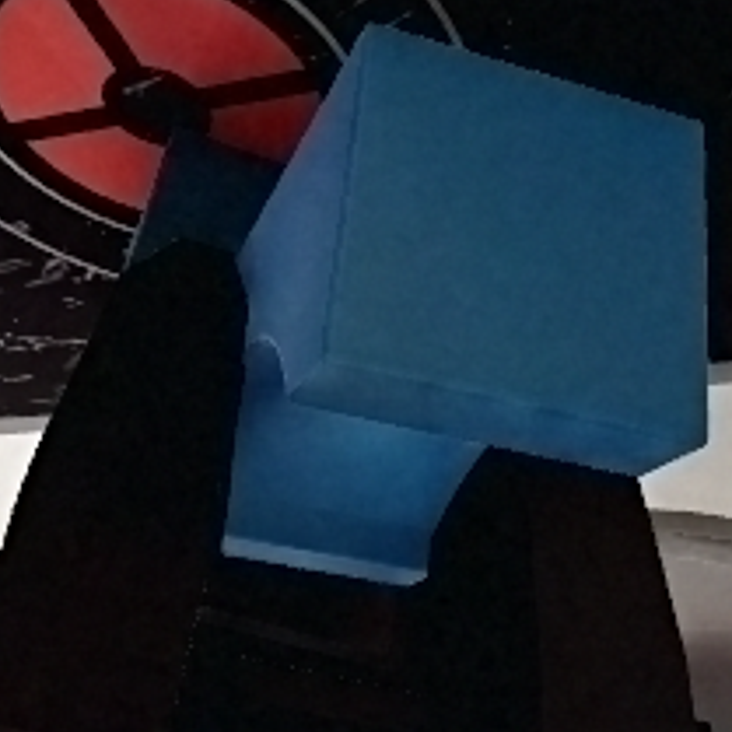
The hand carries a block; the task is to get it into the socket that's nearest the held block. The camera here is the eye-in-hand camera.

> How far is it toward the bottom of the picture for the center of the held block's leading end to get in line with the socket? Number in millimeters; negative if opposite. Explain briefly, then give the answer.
Leading end at (304, 449), socket at (275, 485)
Gap along the axis ≈ 7.4 mm
Pushed straight in, it lands at (285, 473)
Its miss has a component of 13.2 px toward the top of the picture
Scale that way ≈ 7.67 px/mm
Offset = 13.2 / 7.67 = 1.7 mm
Answer: 1.7

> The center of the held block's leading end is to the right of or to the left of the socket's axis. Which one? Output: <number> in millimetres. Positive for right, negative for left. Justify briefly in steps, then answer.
Leading end at (304, 449), socket at (275, 485)
Gap along the axis ≈ 7.4 mm
Pushed straight in, it lands at (285, 473)
Its miss has a component of 9.7 px right
Scale that way ≈ 8.02 px/mm
Offset = 9.7 / 8.02 = 1.2 mm
Answer: 1.2

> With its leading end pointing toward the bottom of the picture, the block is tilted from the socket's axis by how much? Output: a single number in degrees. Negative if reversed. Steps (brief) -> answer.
Leading end at (304, 449)
50 mm back along its center line: (471, 288)
If it were straight, that would be at (485, 211)
The difference has a component of 75.7 px toward the bottom of the picture
At about 10.0 px/mm, that's 75.7 / 10.0 = 7.6 mm
Its tail end leans asin(7.6 / 50) = 9° that way, so its leading end points toward the top of the picture
Answer: -9

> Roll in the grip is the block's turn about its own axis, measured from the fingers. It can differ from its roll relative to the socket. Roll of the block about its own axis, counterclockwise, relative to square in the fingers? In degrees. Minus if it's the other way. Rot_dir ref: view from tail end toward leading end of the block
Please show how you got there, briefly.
Across its leading end, its midline runs from (182, 425) to (419, 472)
Square in the fingers, that would run from (184, 418) to (418, 479)
So it's rolled about 3° counterclockwise
Answer: 3

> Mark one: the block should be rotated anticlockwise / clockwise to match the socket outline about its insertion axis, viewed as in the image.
clockwise

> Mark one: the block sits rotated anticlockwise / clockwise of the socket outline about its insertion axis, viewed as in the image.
anticlockwise

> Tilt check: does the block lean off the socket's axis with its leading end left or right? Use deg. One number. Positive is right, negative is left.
1

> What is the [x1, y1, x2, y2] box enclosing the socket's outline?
[99, 329, 422, 654]

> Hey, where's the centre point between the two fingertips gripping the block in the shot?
(367, 325)

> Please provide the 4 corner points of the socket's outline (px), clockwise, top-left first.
(170, 329), (422, 408), (389, 654), (99, 578)

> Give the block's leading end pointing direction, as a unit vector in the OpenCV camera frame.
[-0.33, 0.38, 0.86]

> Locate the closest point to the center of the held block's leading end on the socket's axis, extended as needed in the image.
(293, 461)
